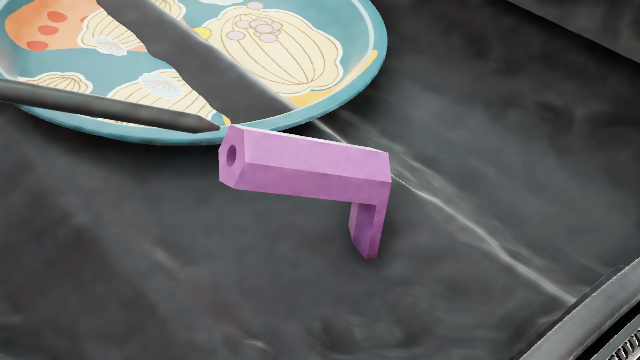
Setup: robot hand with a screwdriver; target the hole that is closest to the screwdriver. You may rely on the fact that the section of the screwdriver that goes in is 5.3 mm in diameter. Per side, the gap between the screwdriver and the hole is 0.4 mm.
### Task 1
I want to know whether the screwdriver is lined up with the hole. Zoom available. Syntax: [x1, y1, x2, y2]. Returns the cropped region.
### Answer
[130, 60, 280, 210]
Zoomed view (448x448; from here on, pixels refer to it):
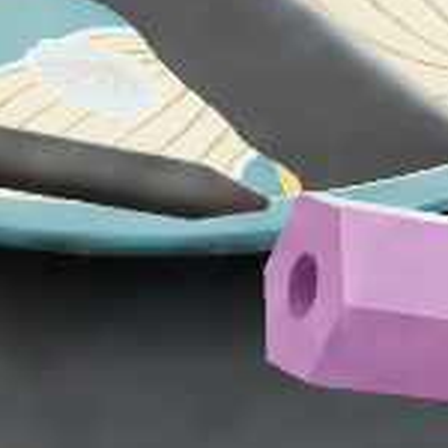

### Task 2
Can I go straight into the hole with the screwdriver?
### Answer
Not yet. Tilt the screwdriver's rear end 4 deg away from the camera, pivoting on its leading end. Shift the screwdriver 6.9 mm down in the image and 3.2 mm toward the camera. Then guide it straight in.
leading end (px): (265, 203)
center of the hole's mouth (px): (302, 285)
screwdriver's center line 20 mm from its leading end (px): (56, 166)
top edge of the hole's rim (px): (307, 251)
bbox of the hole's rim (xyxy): [287, 251, 317, 320]
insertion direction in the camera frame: [0.84, 0.11, 0.53]
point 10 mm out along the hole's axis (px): (198, 271)
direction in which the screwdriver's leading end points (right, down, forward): [0.80, 0.11, 0.60]
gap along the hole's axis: 3.3 mm
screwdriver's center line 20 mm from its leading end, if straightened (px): (50, 167)
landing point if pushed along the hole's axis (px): (299, 208)
